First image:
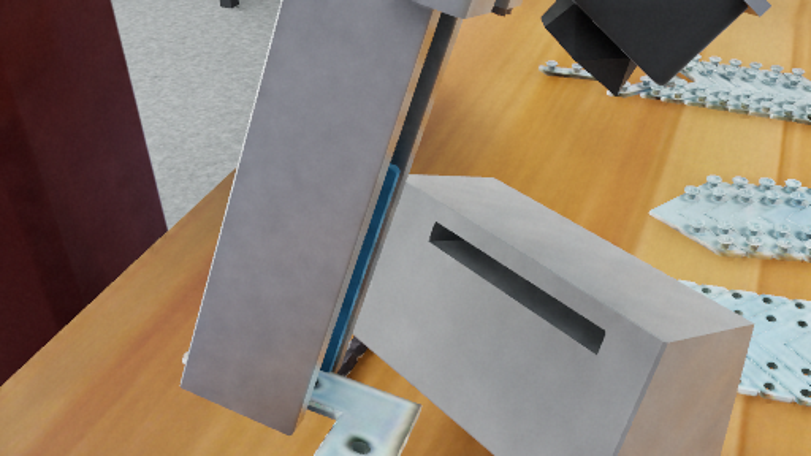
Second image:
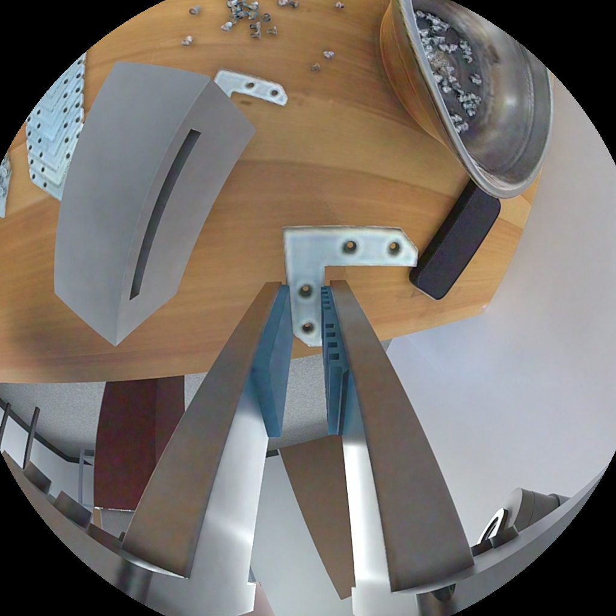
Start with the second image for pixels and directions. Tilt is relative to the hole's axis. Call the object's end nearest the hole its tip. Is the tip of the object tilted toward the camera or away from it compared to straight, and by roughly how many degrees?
Toward the camera, 4°

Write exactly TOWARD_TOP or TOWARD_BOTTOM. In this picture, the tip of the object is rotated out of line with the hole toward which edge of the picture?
TOWARD_TOP

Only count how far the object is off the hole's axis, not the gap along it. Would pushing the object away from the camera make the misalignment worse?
Yes

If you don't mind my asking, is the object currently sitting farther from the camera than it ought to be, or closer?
farther

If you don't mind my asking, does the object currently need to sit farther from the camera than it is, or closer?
closer

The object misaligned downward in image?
No

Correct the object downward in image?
Yes
